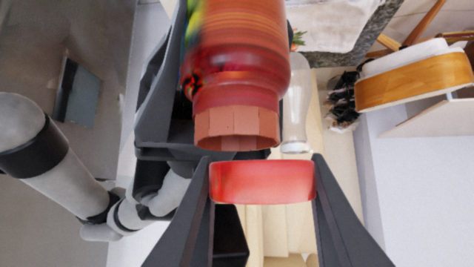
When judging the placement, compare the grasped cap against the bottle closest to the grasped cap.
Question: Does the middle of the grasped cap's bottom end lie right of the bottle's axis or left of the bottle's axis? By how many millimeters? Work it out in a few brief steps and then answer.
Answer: Leading end at [260, 161], bottle at [236, 144]
Gap along the axis ≈ 8.6 mm
Pushed straight on, it lands at [260, 143]
Its miss has a component of 23.5 px right
Scale that way ≈ 2.12 px/mm
Offset = 23.5 / 2.12 = 11.1 mm
So: right, 11.1 mm

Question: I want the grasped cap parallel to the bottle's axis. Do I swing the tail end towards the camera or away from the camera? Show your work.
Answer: If it were straight, the grasped cap would be seen about 83° from end-on
It's seen about 88° from end-on
Its tail end leans 88 - 83 = 5° away from the camera, so its leading end points towards the camera
So: towards

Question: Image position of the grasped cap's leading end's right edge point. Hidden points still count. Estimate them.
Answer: [312, 160]

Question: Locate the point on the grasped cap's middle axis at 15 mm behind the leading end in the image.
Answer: [261, 195]

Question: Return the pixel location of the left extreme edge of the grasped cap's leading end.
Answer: [209, 162]

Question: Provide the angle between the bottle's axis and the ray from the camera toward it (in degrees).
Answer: 78°

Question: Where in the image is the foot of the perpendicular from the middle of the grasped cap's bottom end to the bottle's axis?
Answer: [236, 162]

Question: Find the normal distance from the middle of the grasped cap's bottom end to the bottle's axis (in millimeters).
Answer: 11.4 mm
